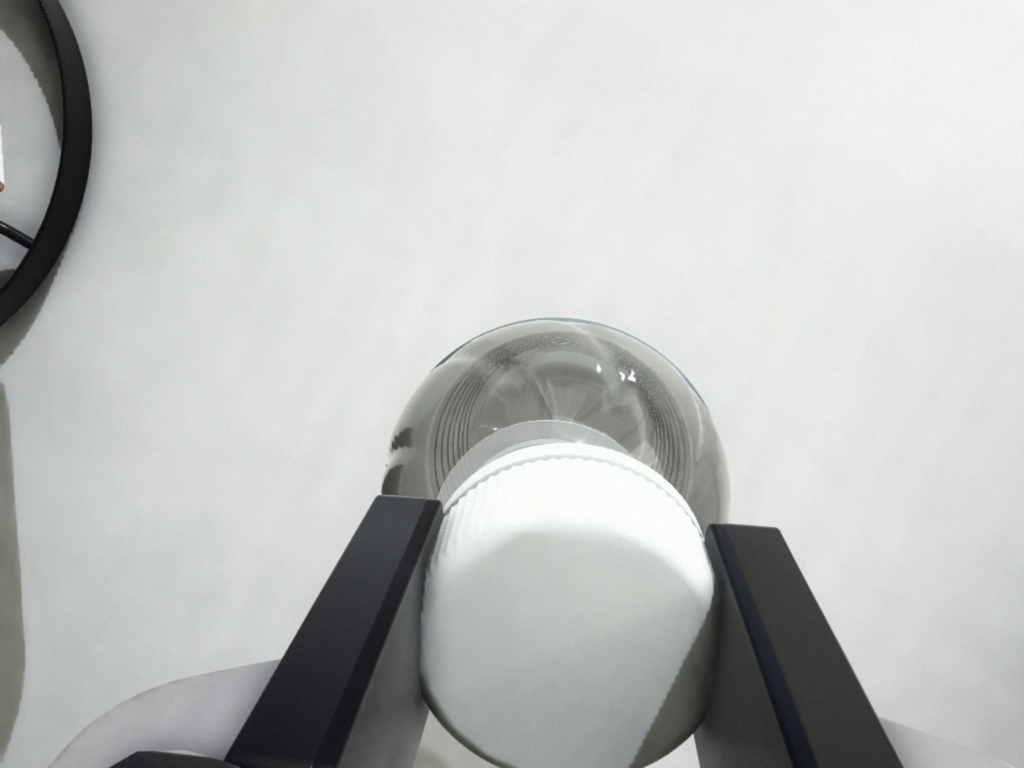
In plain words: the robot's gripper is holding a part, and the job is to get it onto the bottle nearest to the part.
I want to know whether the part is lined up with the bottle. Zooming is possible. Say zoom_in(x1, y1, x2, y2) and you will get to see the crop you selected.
zoom_in(240, 178, 830, 768)
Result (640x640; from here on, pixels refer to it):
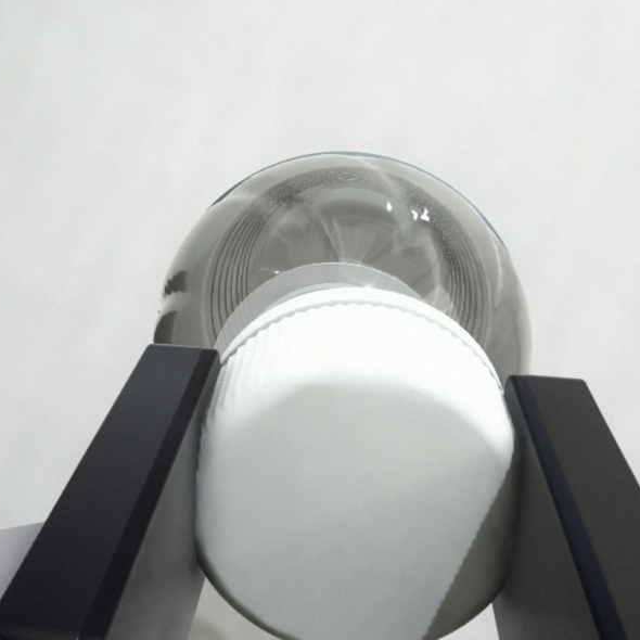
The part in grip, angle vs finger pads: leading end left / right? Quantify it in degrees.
left, 2°
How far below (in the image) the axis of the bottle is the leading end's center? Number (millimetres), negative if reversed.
-0.6
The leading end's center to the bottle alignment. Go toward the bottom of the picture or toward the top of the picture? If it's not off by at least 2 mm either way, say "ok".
ok
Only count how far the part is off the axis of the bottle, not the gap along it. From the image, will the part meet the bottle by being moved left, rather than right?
Yes
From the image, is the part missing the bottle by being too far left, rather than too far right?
No
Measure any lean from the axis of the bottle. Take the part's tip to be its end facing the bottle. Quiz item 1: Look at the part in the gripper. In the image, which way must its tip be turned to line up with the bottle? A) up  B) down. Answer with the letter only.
B
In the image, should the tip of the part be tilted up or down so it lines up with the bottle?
down
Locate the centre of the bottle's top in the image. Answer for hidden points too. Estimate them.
(333, 391)
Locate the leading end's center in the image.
(353, 429)
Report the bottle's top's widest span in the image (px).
260 px
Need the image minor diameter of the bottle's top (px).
253 px
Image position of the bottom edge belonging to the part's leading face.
(353, 558)
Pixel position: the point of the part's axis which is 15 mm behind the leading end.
(354, 521)
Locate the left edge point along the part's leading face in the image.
(203, 427)
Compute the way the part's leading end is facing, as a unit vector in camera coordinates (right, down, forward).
[0.06, -0.28, 0.96]
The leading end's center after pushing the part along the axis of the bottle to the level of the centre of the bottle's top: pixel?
(353, 387)
